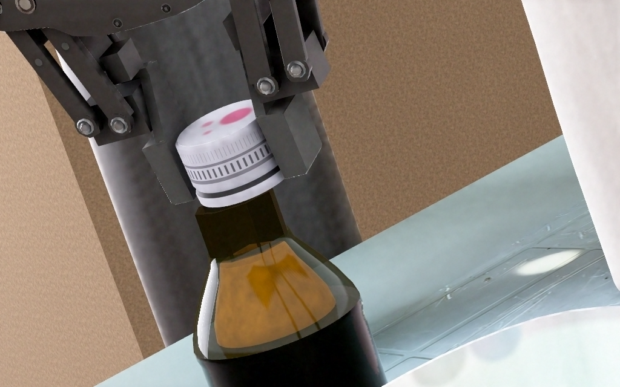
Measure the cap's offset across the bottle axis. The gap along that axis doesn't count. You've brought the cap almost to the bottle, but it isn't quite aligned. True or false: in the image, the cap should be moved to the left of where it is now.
True

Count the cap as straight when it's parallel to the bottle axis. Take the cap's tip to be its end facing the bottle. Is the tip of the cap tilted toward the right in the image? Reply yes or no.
yes

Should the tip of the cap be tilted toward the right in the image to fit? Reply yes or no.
no

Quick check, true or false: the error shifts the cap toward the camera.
True

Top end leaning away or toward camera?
toward

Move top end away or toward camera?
away
